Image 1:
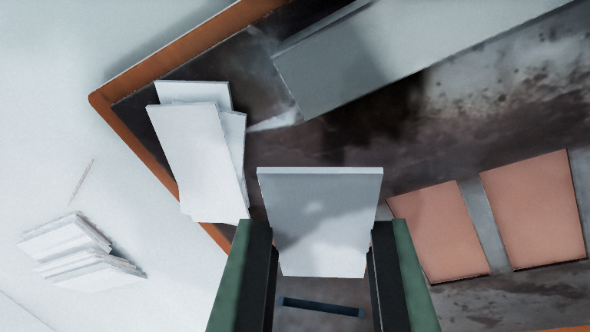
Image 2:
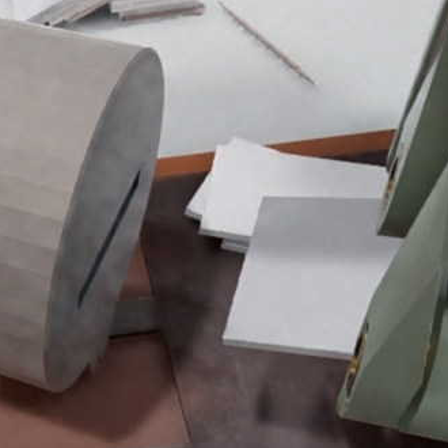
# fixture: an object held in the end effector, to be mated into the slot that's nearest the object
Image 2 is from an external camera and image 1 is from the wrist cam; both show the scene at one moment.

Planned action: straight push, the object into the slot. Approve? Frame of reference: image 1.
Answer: Not yet. Tilt the object's tail end 2.4 degrees right and 14.7 degrees away from the camera, pivoting on its leading end. Turn it 5.5 degrees clockwise, as seen from its tail end. Shift the object 1.7 mm away from the camera. Then slide it straight in.
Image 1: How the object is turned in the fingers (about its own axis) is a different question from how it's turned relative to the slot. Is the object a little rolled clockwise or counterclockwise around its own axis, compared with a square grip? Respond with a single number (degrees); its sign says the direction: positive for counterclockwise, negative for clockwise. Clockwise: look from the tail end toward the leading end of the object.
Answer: -1.2
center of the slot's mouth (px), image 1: (320, 307)
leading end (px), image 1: (322, 274)
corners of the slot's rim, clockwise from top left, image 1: (283, 297), (359, 308), (359, 317), (282, 305)
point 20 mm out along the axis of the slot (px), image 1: (322, 282)
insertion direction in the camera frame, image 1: [0.00, 0.80, 0.61]
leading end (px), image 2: (243, 267)
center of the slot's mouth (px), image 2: (110, 236)
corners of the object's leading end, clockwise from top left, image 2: (262, 196), (262, 204), (223, 344), (222, 337)
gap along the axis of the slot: 28.1 mm
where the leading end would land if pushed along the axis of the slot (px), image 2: (110, 230)
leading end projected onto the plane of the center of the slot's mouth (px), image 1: (320, 310)
